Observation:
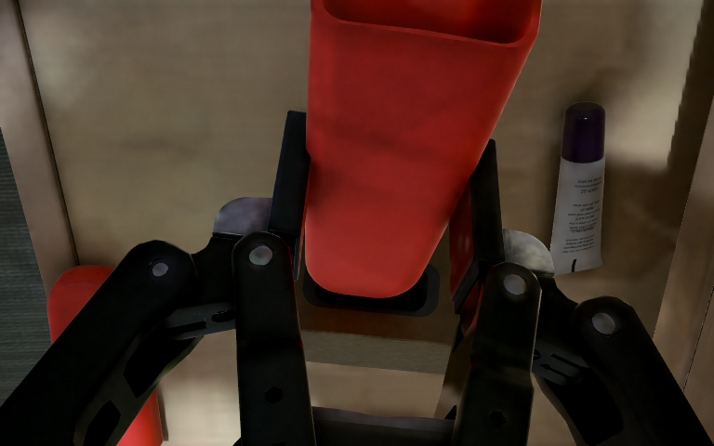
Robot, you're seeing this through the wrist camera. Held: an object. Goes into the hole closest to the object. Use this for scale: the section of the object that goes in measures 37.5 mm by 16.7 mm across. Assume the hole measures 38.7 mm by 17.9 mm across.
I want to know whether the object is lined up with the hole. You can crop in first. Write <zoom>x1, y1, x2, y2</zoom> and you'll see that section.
<zoom>150, 0, 580, 430</zoom>
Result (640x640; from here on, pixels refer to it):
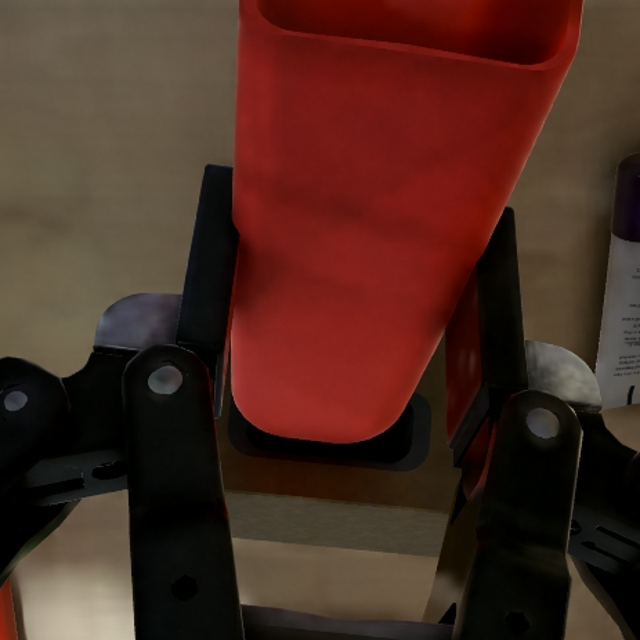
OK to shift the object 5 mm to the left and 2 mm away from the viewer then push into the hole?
No. That move goes the wrong way. Shift the object 5 mm to the right and 2 mm away from the viewer. Then push it straight in.
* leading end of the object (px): [311, 414]
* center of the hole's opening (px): [331, 421]
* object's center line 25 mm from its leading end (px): [326, 354]
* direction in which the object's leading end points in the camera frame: [-0.11, 0.56, 0.82]
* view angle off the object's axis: 30°
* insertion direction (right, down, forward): [-0.11, 0.56, 0.82]
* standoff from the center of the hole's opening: 5 mm
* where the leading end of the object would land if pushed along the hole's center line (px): [309, 424]
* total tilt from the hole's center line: 0°
